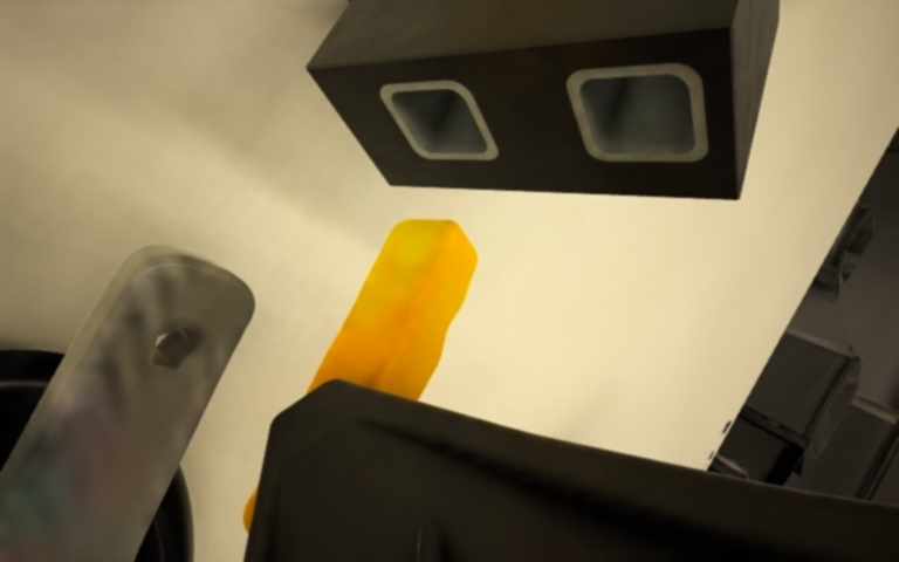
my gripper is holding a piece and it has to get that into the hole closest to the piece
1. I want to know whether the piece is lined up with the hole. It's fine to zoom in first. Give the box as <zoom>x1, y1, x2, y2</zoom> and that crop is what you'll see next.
<zoom>210, 0, 700, 490</zoom>
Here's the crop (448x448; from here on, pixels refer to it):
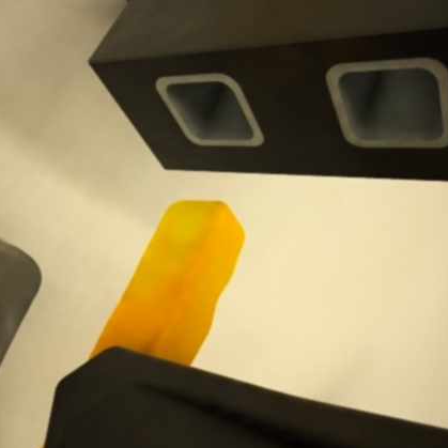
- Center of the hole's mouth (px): [209, 112]
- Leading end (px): [213, 212]
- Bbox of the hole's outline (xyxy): [160, 80, 257, 140]
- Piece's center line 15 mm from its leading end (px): [180, 281]
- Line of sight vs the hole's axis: 53°
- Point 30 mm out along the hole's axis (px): [145, 236]
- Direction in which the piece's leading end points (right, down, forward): [0.38, -0.83, 0.41]
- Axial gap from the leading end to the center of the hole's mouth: 20.1 mm
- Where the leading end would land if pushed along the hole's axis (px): [251, 131]
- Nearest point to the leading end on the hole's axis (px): [168, 192]
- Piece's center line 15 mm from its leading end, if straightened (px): [181, 282]
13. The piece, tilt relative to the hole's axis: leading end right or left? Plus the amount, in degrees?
0°
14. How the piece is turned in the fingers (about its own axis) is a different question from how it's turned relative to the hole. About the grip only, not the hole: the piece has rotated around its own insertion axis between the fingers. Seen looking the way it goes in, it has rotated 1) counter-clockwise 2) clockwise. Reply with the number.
2
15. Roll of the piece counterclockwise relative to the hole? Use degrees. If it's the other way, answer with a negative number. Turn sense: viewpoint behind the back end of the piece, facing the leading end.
3
